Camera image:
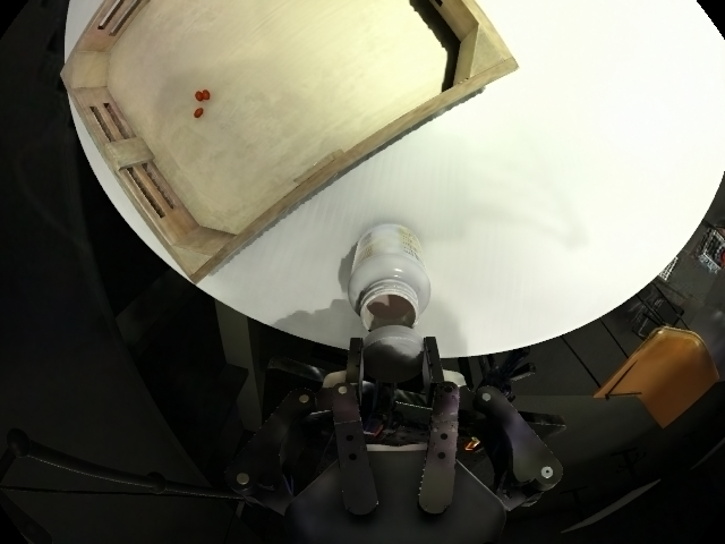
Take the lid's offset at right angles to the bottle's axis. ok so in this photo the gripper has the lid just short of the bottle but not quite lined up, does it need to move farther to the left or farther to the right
farther to the left
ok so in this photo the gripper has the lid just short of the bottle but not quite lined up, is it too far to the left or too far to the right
too far to the right
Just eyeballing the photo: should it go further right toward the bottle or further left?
It should go further left.
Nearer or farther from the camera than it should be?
farther
